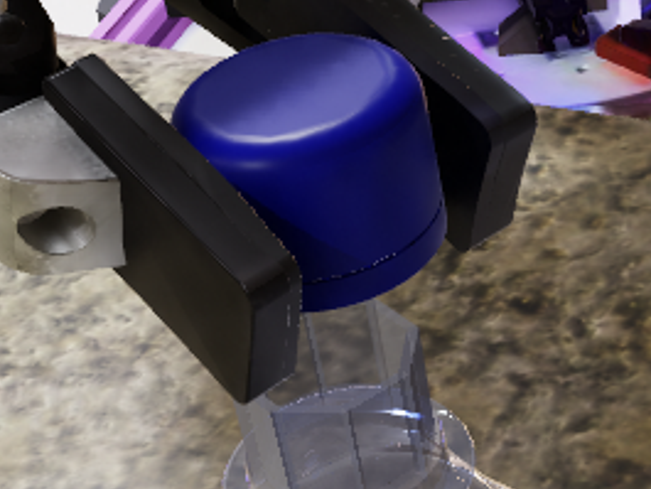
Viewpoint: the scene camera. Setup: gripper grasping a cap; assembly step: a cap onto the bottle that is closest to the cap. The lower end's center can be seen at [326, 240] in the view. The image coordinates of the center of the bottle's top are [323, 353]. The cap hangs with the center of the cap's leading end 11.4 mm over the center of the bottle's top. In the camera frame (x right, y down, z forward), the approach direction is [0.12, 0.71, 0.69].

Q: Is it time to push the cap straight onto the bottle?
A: Not yet. Move the cap 3.2 mm left and 6.3 mm towards the camera. Then slide it straight on.
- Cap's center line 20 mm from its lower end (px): [290, 90]
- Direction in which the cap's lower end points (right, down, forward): [0.15, 0.71, 0.68]
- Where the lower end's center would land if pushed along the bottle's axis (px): [342, 317]
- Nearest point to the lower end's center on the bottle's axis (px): [306, 275]
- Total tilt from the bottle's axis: 2°
